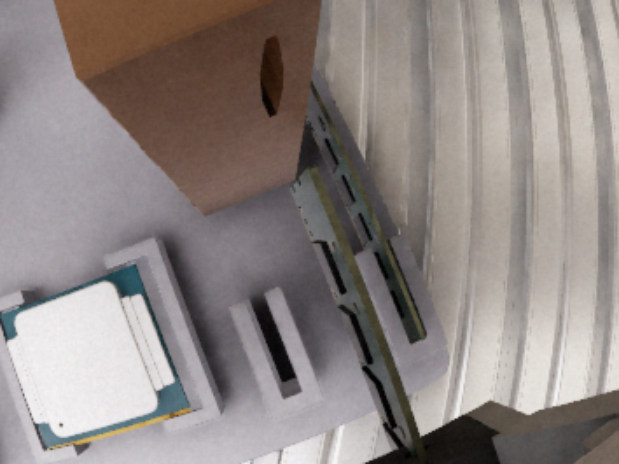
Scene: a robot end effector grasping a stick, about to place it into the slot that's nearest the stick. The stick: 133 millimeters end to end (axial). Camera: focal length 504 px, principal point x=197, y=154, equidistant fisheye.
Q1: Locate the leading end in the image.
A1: x=300, y=179
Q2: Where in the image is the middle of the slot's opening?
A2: x=272, y=83
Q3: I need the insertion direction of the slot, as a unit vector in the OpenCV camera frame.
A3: [-0.35, -0.89, 0.30]
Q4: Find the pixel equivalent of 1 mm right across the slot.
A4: 6.1
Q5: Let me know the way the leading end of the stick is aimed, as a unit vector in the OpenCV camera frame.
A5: [-0.37, -0.91, 0.19]
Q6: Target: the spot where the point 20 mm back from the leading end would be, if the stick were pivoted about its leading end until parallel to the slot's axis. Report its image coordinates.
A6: x=350, y=295
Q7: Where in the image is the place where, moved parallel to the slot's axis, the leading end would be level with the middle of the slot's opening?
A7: x=261, y=93
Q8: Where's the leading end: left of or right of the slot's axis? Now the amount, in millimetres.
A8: 2.4 mm left
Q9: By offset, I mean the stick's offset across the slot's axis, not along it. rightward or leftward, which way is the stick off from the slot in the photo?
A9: leftward
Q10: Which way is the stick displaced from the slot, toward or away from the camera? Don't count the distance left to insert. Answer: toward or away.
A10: away
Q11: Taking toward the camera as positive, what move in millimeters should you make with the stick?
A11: 2.2 mm
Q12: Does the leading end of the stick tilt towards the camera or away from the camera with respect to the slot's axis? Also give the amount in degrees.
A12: 7° towards
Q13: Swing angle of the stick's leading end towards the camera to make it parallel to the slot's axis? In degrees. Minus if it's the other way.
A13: -7
